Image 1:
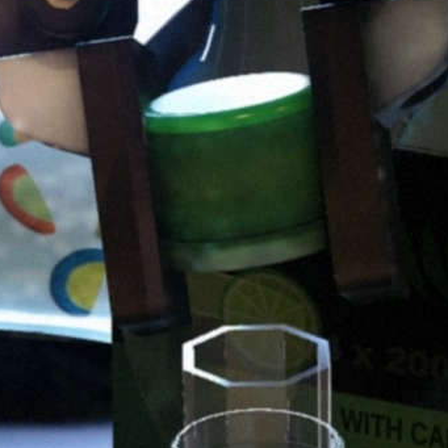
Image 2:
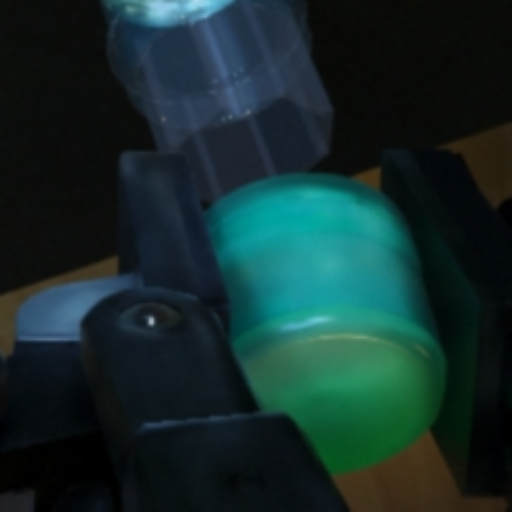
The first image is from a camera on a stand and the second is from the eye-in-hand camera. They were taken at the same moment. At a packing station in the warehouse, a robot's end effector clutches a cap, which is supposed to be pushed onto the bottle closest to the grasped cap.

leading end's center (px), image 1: (255, 245)
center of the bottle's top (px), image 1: (255, 355)
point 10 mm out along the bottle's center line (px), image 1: (254, 286)
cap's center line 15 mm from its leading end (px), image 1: (236, 135)
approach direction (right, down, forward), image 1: [0.01, 0.91, 0.42]
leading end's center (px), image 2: (293, 258)
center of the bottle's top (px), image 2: (250, 149)
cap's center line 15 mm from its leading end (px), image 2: (317, 363)
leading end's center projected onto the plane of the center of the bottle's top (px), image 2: (251, 148)
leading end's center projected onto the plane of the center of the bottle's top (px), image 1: (257, 355)
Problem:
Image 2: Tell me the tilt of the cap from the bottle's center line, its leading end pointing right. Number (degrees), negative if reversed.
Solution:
6
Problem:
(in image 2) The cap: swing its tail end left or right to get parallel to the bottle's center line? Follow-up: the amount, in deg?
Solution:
6° right
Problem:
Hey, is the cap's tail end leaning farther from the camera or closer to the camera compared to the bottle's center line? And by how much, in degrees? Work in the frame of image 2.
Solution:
12° closer
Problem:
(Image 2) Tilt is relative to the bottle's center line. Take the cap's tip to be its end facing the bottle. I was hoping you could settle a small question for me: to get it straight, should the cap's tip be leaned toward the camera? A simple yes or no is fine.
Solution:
Yes
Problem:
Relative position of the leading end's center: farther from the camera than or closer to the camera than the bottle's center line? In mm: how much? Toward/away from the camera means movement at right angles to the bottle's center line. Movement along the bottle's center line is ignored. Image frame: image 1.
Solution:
0.0 mm
